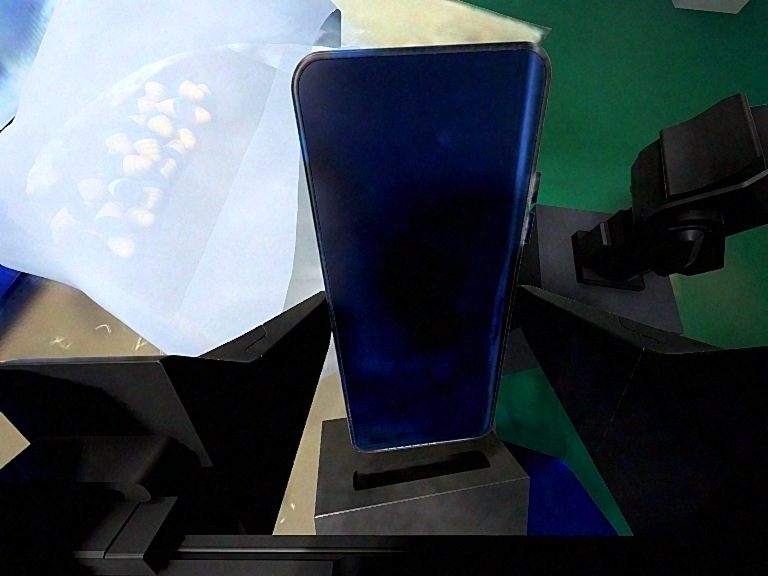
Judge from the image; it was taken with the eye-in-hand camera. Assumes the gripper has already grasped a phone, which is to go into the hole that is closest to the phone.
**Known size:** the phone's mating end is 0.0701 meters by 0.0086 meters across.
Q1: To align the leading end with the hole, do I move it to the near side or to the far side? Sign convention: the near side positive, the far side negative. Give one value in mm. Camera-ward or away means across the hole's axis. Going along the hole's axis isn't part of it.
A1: -4.2
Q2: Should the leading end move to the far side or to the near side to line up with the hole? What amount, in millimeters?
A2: 4.2 mm to the far side
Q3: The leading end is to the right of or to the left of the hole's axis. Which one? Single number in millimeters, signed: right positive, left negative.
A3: 0.3
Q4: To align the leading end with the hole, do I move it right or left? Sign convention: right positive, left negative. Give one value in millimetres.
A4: -0.3
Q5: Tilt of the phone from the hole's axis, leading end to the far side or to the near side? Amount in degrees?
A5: 16 deg to the far side
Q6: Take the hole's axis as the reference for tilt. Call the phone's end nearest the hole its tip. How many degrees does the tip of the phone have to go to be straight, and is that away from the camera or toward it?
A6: 16°, toward the camera
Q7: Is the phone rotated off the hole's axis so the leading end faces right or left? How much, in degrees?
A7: 1 deg left
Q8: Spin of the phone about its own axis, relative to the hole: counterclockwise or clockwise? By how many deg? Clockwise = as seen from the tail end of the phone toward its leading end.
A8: 5 deg clockwise
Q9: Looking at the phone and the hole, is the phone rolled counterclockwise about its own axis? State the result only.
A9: No
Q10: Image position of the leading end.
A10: (422, 440)
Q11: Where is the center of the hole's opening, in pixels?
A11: (422, 468)
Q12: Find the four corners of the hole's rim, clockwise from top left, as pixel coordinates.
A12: (352, 470), (481, 449), (492, 466), (353, 491)
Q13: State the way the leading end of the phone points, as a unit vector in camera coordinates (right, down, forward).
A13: [0.06, 0.89, 0.45]
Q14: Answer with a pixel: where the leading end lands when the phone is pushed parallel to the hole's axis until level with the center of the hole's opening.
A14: (422, 475)
